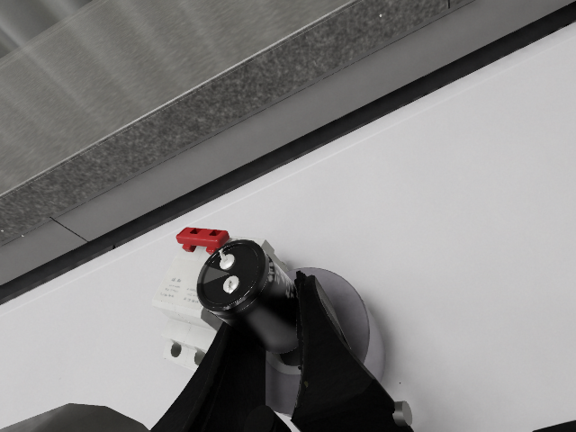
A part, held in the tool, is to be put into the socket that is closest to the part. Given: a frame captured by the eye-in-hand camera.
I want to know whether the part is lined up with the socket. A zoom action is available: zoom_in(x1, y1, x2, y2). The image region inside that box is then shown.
zoom_in(190, 230, 360, 400)
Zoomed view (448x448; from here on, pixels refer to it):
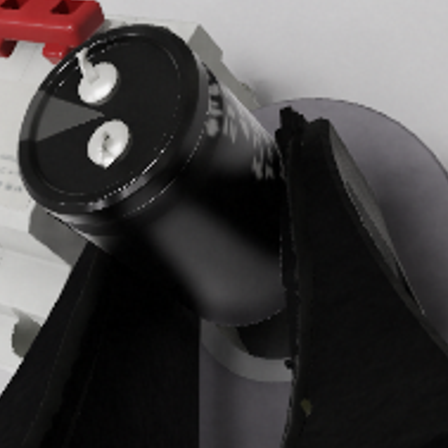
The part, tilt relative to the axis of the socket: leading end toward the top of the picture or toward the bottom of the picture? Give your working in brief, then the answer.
Leading end at (249, 241)
30 mm back along its center line: (156, 158)
If it were straight, that would be at (163, 165)
The difference has a component of 8.4 px toward the top of the picture
At about 6.62 px/mm, that's 8.4 / 6.62 = 1.3 mm
Its back end leans asin(1.3 / 30) = 2° that way, so its leading end points toward the bottom of the picture
Answer: Down
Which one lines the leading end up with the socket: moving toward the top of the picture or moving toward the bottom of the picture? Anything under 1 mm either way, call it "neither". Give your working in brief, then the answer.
Leading end at (249, 241), socket at (282, 268)
Gap along the axis ≈ 18.2 mm
Pushed straight in, it lands at (291, 277)
Its miss has a component of 9.7 px toward the bottom of the picture
Scale that way ≈ 5.62 px/mm
Offset = 9.7 / 5.62 = 1.7 mm
Answer: Up
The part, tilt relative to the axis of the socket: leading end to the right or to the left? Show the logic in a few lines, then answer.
Leading end at (249, 241)
30 mm back along its center line: (156, 158)
If it were straight, that would be at (163, 165)
The difference has a component of 7.7 px to the left
At about 6.45 px/mm, that's 7.7 / 6.45 = 1.2 mm
Its back end leans asin(1.2 / 30) = 2° that way, so its leading end points to the right
Answer: Right
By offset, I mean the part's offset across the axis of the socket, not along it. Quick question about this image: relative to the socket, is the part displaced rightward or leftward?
It's displaced rightward.
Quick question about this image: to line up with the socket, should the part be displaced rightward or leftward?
It should be displaced leftward.
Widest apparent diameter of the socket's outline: 177 px
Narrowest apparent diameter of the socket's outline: 152 px
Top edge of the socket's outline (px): (280, 188)
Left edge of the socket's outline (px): (205, 280)
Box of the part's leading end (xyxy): [174, 161, 328, 328]
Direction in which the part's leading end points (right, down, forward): [0.43, 0.59, 0.68]
